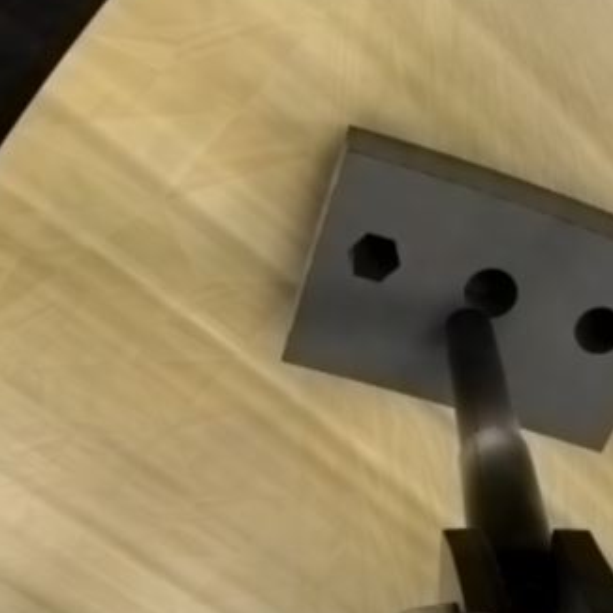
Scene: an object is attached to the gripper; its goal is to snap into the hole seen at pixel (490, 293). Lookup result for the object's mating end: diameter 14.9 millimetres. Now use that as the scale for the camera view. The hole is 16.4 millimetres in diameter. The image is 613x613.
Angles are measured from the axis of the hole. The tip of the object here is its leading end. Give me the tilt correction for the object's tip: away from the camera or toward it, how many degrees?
Toward the camera, 2°
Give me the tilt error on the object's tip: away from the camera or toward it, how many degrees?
Away from the camera, 2°
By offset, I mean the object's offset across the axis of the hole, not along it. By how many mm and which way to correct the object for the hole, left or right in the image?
10 mm right
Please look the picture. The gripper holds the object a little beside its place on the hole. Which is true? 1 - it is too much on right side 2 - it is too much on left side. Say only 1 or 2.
2
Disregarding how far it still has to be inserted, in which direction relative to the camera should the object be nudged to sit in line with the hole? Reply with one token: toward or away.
toward
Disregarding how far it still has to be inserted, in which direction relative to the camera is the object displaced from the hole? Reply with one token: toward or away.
away
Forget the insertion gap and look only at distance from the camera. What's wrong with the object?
Too far from the camera.
